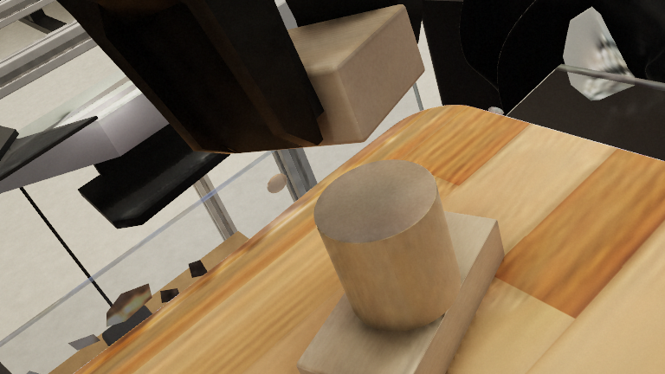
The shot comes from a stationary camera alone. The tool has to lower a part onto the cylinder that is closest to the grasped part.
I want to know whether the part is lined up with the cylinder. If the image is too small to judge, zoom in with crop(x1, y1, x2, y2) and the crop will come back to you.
crop(150, 0, 510, 360)
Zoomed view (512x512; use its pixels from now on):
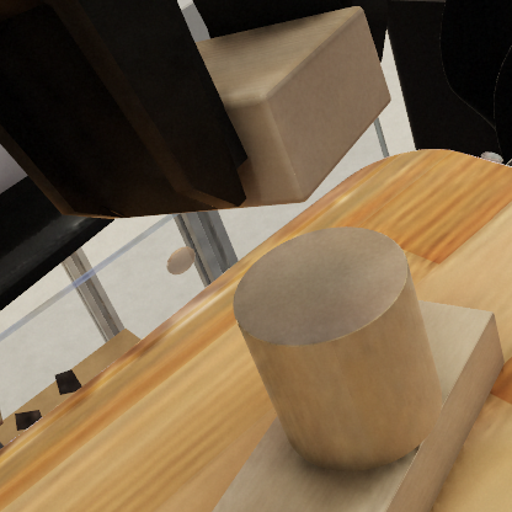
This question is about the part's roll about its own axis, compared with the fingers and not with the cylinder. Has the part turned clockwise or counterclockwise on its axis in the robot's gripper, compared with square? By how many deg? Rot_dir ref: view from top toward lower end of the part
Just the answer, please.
0 deg
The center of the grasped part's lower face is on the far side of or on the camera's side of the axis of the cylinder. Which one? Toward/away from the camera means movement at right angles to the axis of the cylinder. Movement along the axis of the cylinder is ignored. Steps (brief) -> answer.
Lower end at (258, 160), cylinder at (318, 281)
Gap along the axis ≈ 26.8 mm
Pushed straight on, it lands at (309, 300)
Its miss has a component of 15.0 px towards the camera
Scale that way ≈ 3.83 px/mm
Offset = 15.0 / 3.83 = 3.9 mm
Answer: camera's side
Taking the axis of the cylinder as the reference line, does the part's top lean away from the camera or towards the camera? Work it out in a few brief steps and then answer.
Lower end at (258, 160)
10 mm back along its center line: (234, 95)
If it were straight, that would be at (236, 98)
The difference has a component of 5.0 px away from the camera
At about 3.12 px/mm, that's 5.0 / 3.12 = 1.6 mm
Its top leans asin(1.6 / 10) = 9° that way, so its lower end points towards the camera
Answer: away
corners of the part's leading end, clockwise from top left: (119, 221), (223, 126), (395, 100), (306, 205)
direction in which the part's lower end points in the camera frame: [0.34, 0.83, 0.44]
